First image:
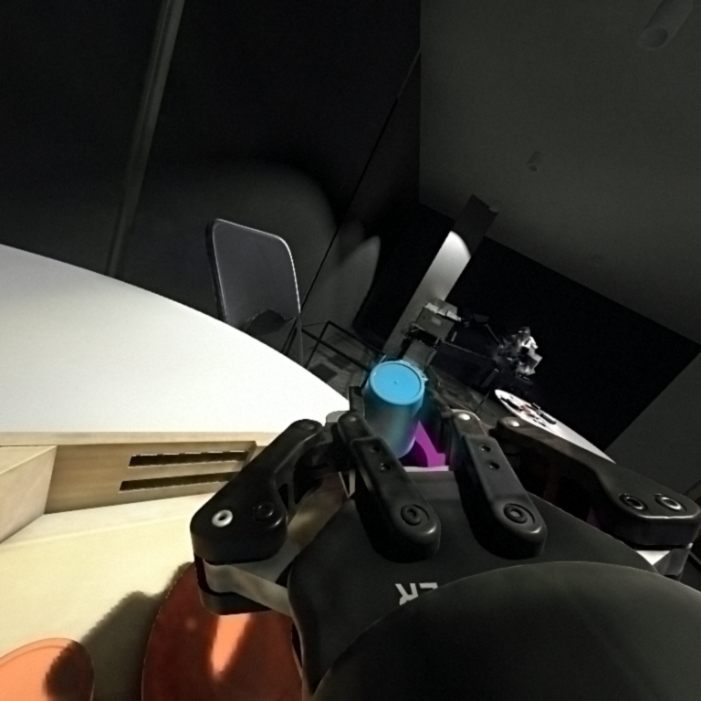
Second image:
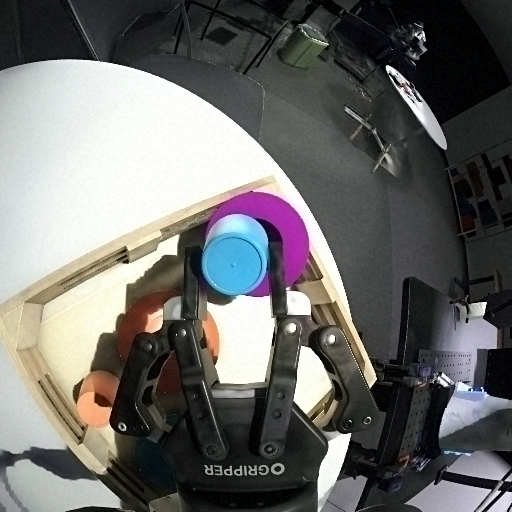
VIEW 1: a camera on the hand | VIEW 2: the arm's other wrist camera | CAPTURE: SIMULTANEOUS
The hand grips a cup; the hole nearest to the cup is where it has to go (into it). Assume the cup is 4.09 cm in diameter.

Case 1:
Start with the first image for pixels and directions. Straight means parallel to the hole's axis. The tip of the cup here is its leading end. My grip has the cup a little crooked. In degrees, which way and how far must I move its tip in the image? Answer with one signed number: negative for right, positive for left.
-9.3°
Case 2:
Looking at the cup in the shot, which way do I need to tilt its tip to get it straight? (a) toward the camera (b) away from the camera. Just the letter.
a
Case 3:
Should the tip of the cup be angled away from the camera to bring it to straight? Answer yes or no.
no
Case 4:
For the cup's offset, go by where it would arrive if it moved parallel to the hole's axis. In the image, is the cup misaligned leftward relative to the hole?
Yes
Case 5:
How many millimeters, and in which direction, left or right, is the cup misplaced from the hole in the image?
8.2 mm, left
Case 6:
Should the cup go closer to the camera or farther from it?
Closer
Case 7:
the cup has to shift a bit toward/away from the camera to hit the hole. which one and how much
toward, 4.2 mm
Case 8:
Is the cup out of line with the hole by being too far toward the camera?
No
